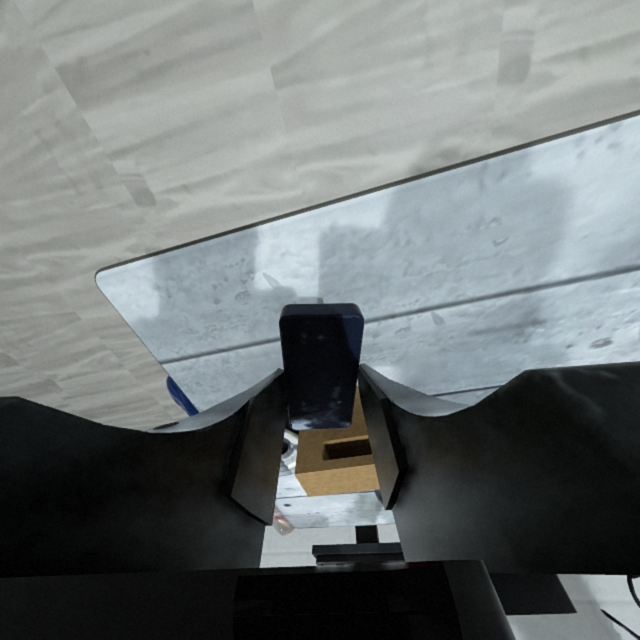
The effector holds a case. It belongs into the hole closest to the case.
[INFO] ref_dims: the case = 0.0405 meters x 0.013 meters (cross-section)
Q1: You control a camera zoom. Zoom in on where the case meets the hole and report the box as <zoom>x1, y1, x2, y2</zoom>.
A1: <zoom>210, 290, 420, 500</zoom>
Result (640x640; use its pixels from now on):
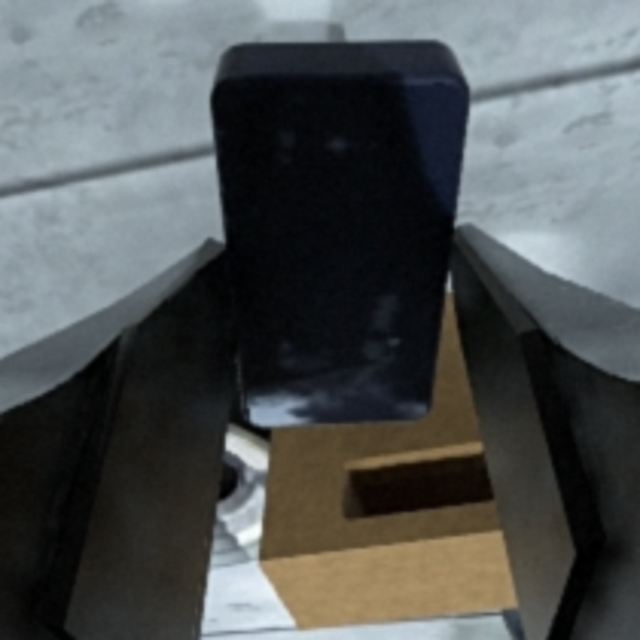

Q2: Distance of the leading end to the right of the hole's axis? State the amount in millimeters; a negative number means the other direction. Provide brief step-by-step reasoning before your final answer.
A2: Leading end at (336,400), hole at (428,478)
Gap along the axis ≈ 27.0 mm
Pushed straight in, it lands at (365,468)
Its miss has a component of 54.7 px left
Scale that way ≈ 4.24 px/mm
Offset = 54.7 / 4.24 = 12.9 mm
Answer: -12.9

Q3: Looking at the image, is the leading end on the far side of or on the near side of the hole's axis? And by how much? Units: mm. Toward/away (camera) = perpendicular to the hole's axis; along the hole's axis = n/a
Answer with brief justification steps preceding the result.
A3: Leading end at (336,400), hole at (428,478)
Gap along the axis ≈ 27.0 mm
Pushed straight in, it lands at (365,468)
Its miss has a component of 34.9 px to the far side
Scale that way ≈ 4.08 px/mm
Offset = 34.9 / 4.08 = 8.6 mm
Answer: Far side, 8.6 mm

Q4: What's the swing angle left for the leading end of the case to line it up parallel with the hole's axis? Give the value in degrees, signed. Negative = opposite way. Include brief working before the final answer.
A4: Leading end at (336,400)
50 mm back along its center line: (338,231)
If it were straight, that would be at (267,235)
The difference has a component of 68.0 px right
At about 5.4 px/mm, that's 68.0 / 5.4 = 12.6 mm
Its tail end leans asin(12.6 / 50) = 15° that way, so its leading end points left
Answer: -15

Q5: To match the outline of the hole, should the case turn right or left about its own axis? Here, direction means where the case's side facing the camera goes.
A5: Left

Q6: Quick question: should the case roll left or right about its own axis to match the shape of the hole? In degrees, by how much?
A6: Left, 3°

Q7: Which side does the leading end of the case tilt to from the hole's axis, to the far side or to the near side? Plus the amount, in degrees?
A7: Far side, 5°
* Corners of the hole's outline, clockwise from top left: (342,461), (510,437), (523,496), (342,520)
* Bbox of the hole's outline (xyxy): [342, 437, 523, 520]
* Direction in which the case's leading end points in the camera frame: [0.00, 0.86, 0.51]
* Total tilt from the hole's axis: 16°
